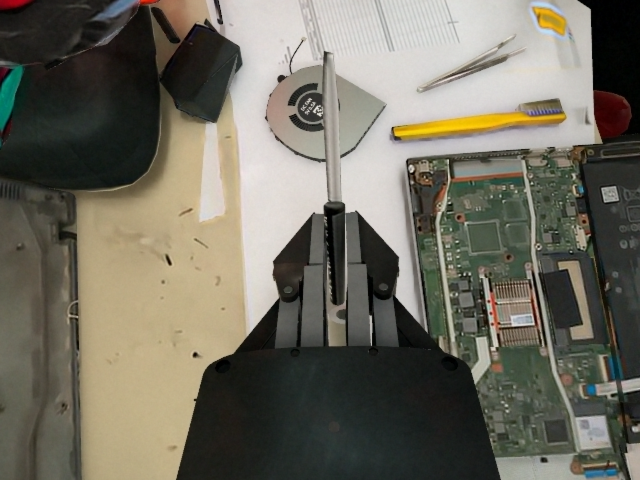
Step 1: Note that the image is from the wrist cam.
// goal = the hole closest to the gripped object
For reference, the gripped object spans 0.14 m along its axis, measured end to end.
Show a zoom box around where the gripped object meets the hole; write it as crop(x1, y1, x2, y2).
crop(290, 240, 400, 350)
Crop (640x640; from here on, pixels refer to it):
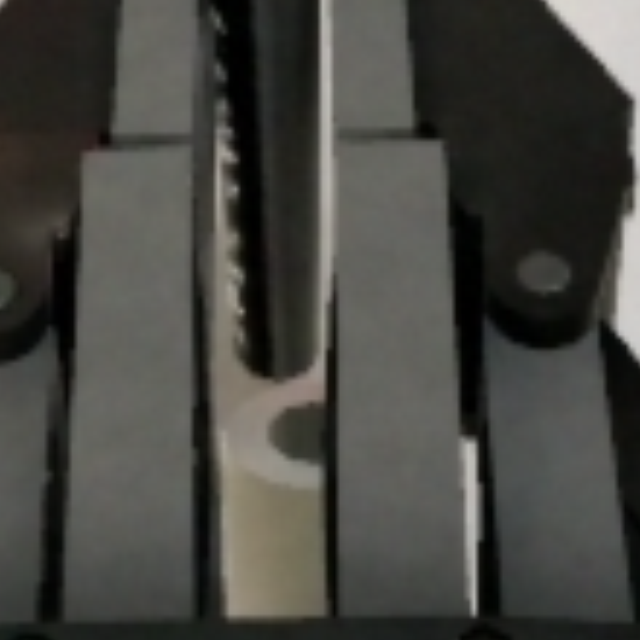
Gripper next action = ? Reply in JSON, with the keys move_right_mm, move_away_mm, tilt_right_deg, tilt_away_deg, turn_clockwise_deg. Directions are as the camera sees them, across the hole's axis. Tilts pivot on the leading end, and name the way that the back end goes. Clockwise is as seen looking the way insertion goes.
{"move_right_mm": 4.0, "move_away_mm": 2.6, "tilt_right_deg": 0, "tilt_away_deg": 18, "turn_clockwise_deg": 0}
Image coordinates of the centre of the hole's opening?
(316, 432)
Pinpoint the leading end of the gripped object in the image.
(275, 341)
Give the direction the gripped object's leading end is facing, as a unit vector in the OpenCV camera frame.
[0.06, 0.75, 0.66]
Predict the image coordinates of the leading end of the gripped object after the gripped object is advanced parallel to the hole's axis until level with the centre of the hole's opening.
(279, 447)
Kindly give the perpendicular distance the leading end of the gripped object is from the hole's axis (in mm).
5 mm
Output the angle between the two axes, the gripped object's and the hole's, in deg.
18 deg
